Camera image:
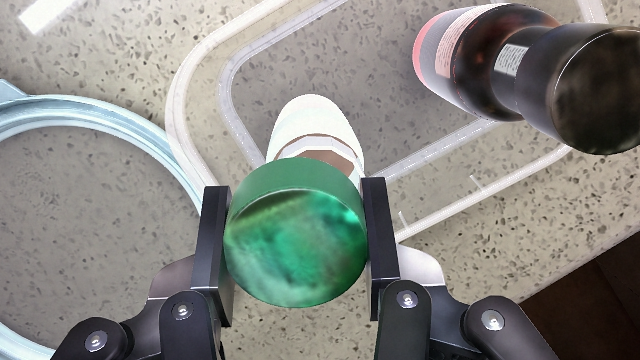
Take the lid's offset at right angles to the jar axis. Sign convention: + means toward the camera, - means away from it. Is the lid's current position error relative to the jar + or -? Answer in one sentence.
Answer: The error is +.
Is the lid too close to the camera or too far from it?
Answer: Too close
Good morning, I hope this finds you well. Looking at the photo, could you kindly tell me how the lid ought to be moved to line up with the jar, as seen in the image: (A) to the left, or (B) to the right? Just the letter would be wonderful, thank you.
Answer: B
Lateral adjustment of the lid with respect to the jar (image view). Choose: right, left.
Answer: Right
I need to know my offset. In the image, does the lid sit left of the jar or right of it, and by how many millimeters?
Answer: Left of it, 7.3 mm
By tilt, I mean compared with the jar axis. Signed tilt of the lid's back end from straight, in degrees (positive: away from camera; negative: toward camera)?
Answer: +10.6°
